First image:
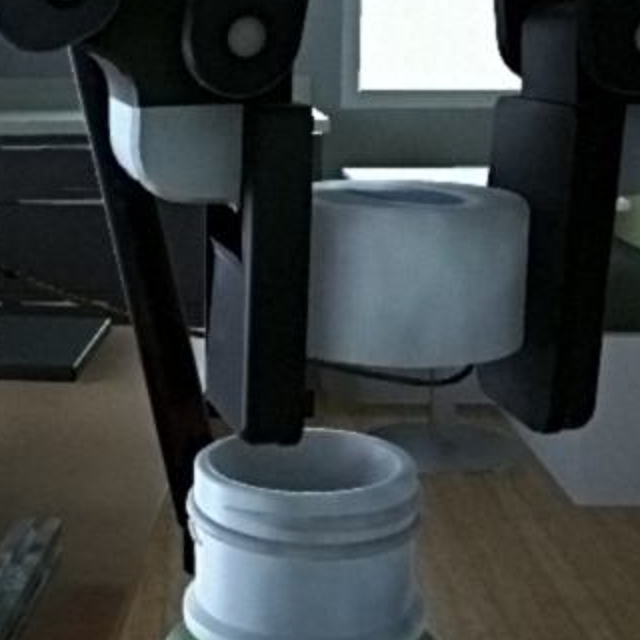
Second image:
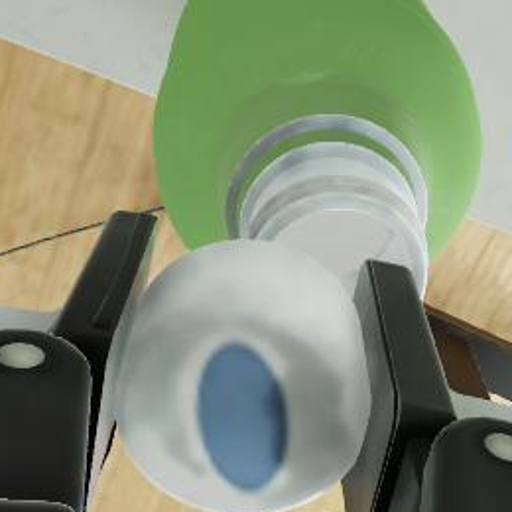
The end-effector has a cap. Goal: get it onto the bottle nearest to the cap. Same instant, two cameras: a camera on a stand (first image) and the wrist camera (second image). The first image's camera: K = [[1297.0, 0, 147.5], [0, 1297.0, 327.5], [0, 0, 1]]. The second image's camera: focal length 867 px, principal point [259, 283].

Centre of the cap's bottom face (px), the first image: [392, 334]
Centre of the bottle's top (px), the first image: [304, 458]
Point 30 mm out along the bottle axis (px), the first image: [308, 202]
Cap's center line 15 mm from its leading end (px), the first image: [398, 210]
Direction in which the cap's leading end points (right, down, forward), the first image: [0.00, 0.97, 0.23]
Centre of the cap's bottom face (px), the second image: [246, 344]
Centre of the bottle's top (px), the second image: [337, 282]
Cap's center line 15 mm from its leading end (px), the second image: [242, 410]
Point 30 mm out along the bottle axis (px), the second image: [355, 404]
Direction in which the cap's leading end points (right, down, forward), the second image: [0.02, -0.44, 0.90]
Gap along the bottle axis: 13 mm
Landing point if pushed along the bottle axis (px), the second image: [249, 296]
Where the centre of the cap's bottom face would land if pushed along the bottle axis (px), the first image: [388, 440]
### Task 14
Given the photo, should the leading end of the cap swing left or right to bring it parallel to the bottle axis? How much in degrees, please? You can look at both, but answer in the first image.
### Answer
Right, 0.7 deg
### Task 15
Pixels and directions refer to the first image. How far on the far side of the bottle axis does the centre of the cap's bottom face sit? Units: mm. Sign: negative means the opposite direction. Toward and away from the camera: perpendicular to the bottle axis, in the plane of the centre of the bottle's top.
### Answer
+8
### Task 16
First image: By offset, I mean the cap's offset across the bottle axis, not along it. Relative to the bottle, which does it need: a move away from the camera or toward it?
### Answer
toward
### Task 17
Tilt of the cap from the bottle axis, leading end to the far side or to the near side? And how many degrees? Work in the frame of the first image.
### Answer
Far side, 0.7 deg
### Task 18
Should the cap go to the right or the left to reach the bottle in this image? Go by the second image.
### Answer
The right
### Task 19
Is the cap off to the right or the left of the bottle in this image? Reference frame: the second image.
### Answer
The left
